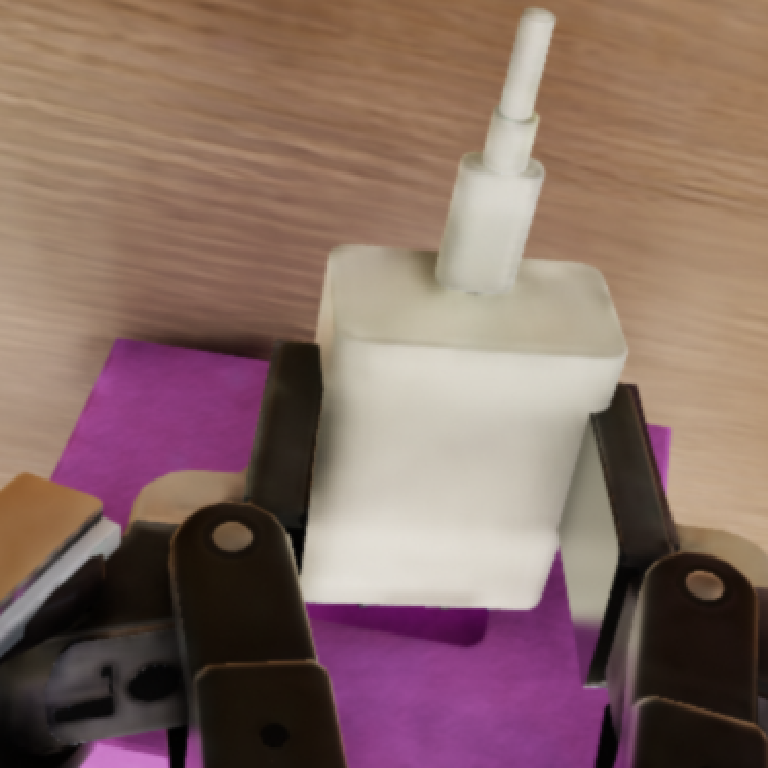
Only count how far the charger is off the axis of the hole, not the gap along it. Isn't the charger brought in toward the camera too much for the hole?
Yes
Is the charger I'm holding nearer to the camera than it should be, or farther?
It's nearer than it should be.
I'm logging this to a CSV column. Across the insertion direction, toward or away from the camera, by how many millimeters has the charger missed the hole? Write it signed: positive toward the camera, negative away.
6.7
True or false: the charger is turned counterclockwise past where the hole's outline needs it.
True
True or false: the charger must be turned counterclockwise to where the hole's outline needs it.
False
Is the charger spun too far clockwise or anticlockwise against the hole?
anticlockwise
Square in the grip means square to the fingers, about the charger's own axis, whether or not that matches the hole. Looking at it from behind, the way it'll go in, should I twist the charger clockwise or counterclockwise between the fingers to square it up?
clockwise
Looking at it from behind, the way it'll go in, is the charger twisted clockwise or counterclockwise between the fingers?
counterclockwise
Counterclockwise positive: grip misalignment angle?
+7°
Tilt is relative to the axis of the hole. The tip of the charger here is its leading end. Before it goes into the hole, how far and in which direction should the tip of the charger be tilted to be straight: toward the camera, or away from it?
8° away from the camera
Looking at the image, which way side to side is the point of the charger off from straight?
Left
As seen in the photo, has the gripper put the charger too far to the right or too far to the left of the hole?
It has put it too far to the right.
